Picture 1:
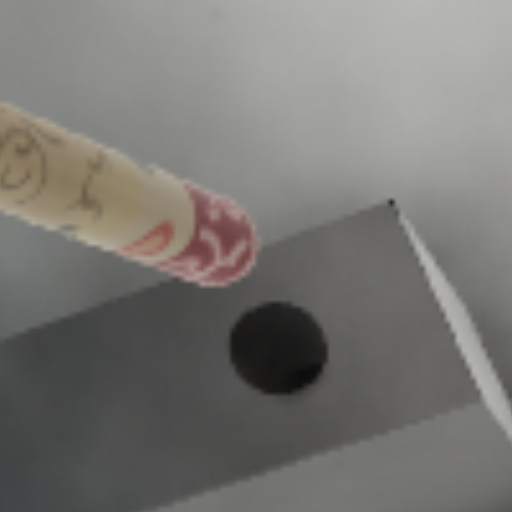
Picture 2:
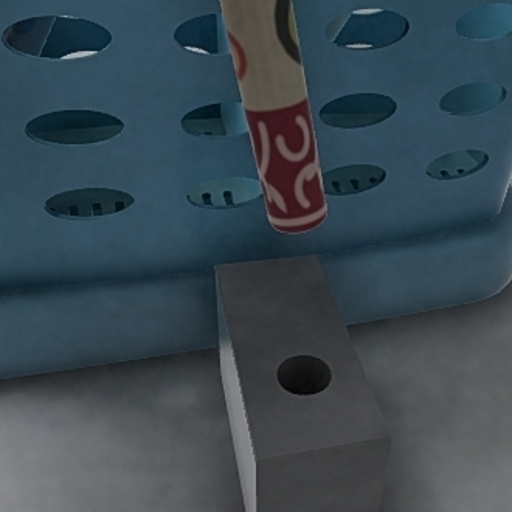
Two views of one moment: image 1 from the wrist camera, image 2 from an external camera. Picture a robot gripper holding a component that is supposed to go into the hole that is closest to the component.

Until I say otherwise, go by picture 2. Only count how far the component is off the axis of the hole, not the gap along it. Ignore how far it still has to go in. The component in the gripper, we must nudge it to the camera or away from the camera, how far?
Away from the camera, 3 mm.
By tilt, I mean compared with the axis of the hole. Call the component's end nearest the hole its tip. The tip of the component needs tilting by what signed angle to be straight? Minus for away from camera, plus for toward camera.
-6°
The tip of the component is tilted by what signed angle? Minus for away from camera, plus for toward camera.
+6°
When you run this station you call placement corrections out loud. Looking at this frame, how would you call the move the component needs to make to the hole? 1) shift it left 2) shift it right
2
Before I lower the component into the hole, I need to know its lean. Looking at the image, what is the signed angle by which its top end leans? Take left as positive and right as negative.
12°
